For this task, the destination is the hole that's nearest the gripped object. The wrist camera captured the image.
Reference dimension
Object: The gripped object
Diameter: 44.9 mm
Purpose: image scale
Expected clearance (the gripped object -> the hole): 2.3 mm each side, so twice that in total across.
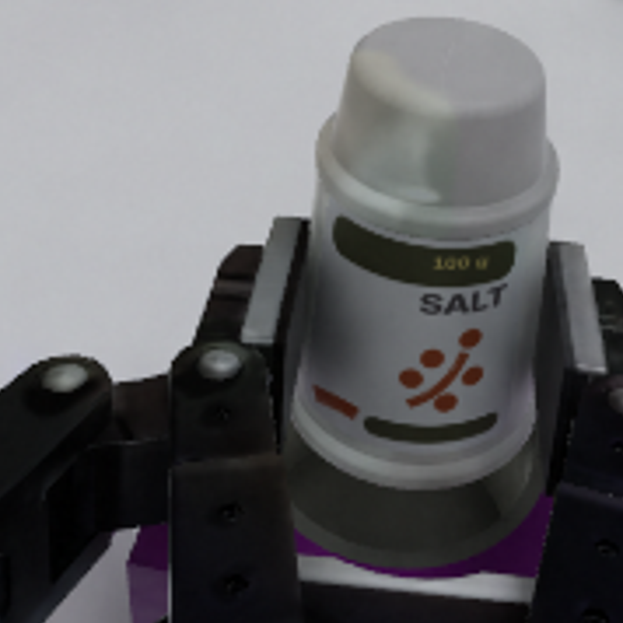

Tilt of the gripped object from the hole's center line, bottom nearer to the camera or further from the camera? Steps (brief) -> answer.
If it were straight, the gripped object would be seen about 39° from end-on
It's seen about 46° from end-on
Its rear end leans 46 - 39 = 7° further from the camera, so its bottom points nearer to the camera
Answer: Nearer
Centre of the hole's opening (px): [399, 424]
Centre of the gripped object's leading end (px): [410, 391]
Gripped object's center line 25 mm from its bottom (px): [423, 278]
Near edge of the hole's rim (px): [382, 550]
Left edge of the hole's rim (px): [264, 404]
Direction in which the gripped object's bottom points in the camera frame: [-0.08, 0.89, 0.45]
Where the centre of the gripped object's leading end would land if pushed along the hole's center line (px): [405, 425]
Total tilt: 7 degrees
